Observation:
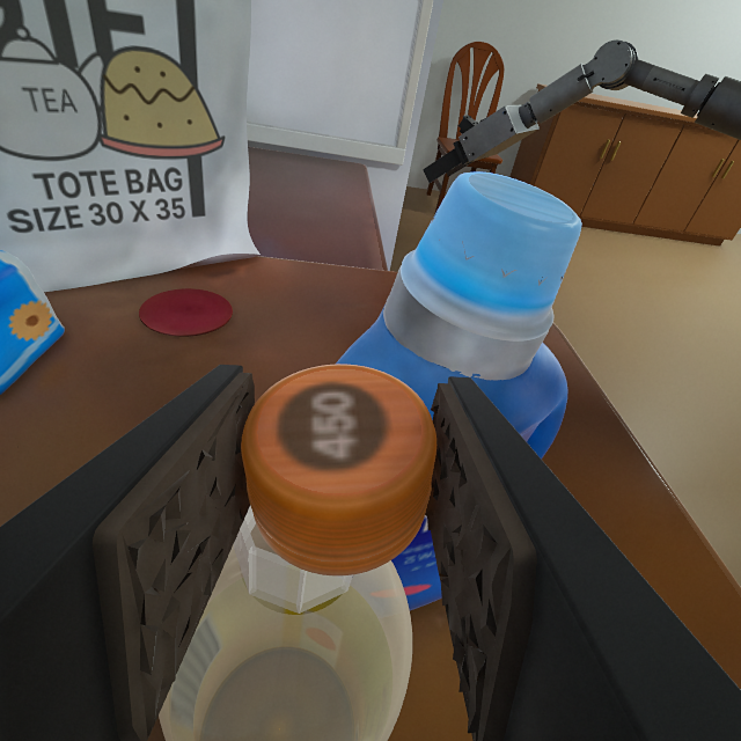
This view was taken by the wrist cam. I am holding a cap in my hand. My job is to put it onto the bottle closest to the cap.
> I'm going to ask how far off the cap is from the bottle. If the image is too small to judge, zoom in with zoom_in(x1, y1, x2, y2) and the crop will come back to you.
zoom_in(140, 320, 480, 660)
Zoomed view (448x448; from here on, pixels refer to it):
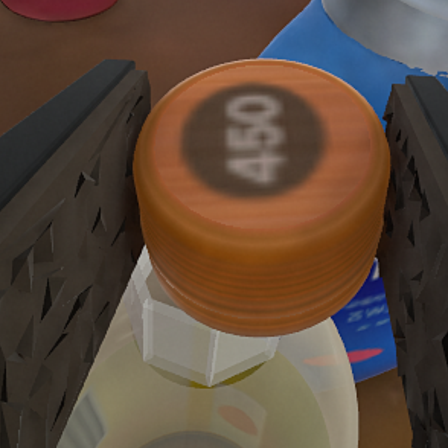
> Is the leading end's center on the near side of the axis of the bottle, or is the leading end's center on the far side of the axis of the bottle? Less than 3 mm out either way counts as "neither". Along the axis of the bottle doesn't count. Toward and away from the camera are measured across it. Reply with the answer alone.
neither
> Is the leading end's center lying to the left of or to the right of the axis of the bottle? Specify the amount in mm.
right, 6.2 mm
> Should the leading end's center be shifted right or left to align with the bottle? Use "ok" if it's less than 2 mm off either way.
left
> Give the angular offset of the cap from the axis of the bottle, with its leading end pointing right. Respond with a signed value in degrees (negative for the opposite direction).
6.5
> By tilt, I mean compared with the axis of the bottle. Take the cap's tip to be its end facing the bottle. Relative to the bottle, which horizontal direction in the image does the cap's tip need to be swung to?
Left
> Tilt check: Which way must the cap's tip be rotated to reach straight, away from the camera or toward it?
The tip must be rotated 4.2° toward the camera.
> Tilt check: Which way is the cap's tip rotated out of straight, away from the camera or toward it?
The tip is rotated 4.2° away from the camera.
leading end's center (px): (264, 225)
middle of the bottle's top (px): (216, 244)
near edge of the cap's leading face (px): (251, 339)
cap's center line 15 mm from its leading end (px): (263, 156)
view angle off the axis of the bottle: 34.9 degrees
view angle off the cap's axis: 33.0 degrees
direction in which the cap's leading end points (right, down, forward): [-0.04, 0.74, 0.67]
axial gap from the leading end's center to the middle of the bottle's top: 5.1 mm
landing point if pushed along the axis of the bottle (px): (260, 246)
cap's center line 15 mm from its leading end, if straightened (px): (277, 151)
